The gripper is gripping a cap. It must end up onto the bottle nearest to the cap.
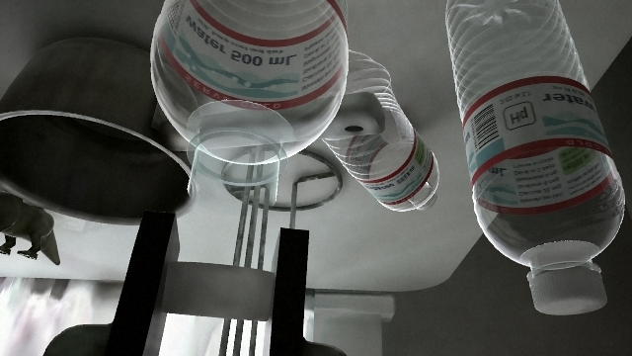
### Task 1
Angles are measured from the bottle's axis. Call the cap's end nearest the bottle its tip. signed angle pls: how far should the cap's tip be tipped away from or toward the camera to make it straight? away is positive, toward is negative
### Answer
+15°

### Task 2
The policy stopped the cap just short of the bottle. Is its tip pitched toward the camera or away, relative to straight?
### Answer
Its tip is pitched toward the camera.

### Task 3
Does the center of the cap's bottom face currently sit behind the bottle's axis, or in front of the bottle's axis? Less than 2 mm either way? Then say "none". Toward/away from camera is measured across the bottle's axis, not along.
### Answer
none
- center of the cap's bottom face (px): (222, 269)
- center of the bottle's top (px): (237, 161)
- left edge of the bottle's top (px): (186, 154)
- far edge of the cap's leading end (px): (221, 274)
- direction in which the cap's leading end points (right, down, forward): [0.08, -0.95, 0.29]
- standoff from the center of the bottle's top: 32.1 mm
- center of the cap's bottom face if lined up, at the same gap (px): (221, 269)
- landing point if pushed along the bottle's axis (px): (237, 161)
